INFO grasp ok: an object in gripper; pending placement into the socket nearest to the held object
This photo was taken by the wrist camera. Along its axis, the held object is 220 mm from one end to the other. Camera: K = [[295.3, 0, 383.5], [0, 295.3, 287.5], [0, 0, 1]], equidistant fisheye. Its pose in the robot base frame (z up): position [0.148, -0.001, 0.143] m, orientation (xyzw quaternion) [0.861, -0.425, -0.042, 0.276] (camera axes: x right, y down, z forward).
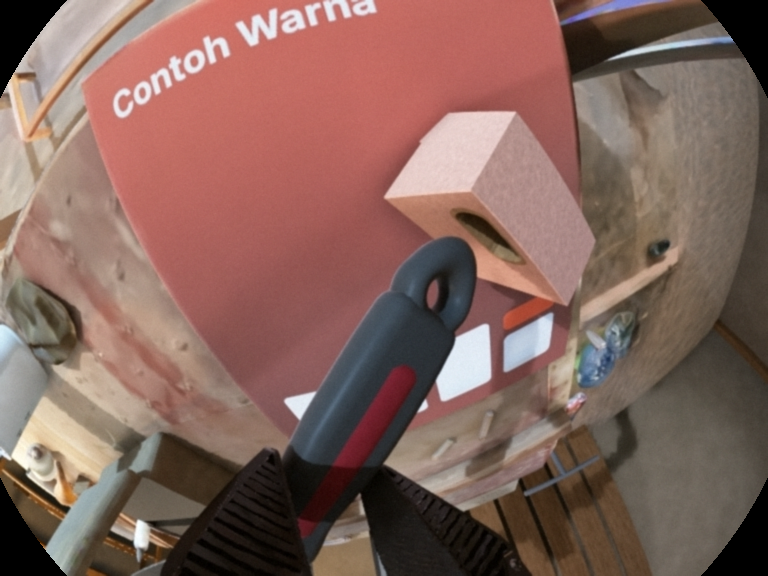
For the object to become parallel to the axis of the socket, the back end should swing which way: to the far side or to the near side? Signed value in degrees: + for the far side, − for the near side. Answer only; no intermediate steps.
10
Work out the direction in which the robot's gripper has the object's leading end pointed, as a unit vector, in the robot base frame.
[0.86, -0.07, -0.51]
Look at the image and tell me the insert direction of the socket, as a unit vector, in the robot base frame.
[0.93, 0.00, -0.36]
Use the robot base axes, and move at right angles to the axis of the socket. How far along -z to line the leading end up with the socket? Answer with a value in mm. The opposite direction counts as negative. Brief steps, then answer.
Move right ≈ 7.3 mm, along [0.22, -0.80, 0.55]
Move to the far side ≈ 0.4 mm, along [-0.29, -0.60, -0.75]
z: 7.3 × 0.55 + 0.4 × -0.75 = 3.7 mm
Final answer: -3.7
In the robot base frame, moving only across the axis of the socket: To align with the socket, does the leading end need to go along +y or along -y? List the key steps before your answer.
Move right ≈ 7.3 mm, along [0.22, -0.80, 0.55]
Move to the far side ≈ 0.4 mm, along [-0.29, -0.60, -0.75]
y: 7.3 × -0.8 + 0.4 × -0.6 = -6.1 mm
Final answer: -y
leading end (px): (462, 241)
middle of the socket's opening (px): (489, 238)
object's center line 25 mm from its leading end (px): (426, 306)
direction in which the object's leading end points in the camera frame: [0.51, -0.84, 0.20]
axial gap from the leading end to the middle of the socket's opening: 5.8 mm
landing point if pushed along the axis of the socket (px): (470, 226)
